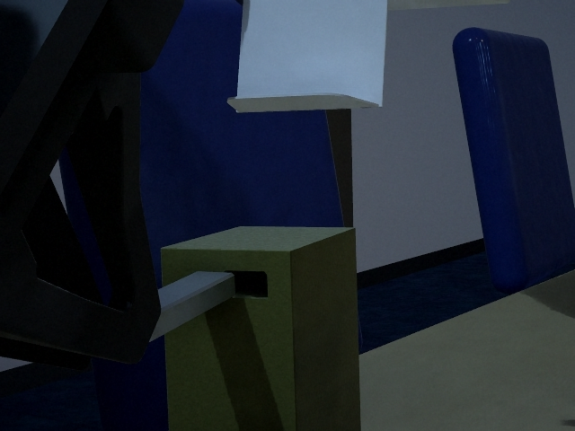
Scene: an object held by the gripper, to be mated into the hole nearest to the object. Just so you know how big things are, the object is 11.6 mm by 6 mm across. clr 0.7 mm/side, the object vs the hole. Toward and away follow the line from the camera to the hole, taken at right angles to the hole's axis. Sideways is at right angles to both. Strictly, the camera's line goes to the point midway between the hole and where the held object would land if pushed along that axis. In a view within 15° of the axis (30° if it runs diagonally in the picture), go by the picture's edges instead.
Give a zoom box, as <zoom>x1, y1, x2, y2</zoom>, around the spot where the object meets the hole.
<zoom>120, 210, 310, 400</zoom>
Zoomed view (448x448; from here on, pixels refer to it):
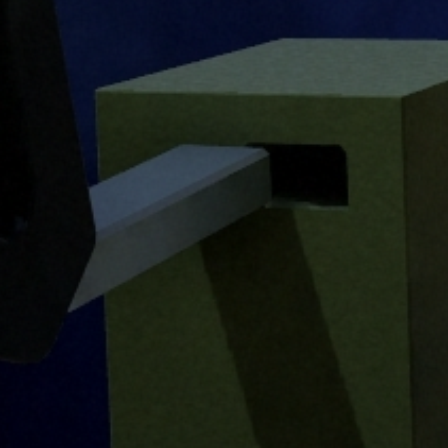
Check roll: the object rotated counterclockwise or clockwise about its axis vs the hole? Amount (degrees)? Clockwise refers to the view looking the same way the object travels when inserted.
0.6 degrees clockwise
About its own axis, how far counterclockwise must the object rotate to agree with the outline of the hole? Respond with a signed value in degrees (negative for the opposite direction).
+0.6
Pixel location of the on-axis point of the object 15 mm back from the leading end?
[162, 203]
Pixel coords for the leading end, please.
[224, 172]
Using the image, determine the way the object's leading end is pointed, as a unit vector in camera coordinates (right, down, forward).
[0.38, -0.16, 0.91]
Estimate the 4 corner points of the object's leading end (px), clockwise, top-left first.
[176, 144], [269, 148], [272, 200], [179, 196]
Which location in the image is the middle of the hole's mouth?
[294, 176]
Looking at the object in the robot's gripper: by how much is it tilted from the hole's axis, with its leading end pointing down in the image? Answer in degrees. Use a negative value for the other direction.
-3.2
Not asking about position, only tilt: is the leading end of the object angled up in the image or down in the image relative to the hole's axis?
up
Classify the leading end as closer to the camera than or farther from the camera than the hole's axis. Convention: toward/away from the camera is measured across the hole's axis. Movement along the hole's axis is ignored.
farther
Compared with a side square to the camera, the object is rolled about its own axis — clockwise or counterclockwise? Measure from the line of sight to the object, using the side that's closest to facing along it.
clockwise
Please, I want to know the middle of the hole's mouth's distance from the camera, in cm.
27.7 cm
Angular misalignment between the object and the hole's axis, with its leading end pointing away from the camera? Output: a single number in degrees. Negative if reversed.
-1.6
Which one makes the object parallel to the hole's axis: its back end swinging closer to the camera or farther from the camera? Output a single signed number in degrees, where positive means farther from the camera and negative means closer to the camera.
-1.6
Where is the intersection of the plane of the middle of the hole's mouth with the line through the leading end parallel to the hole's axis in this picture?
[227, 171]
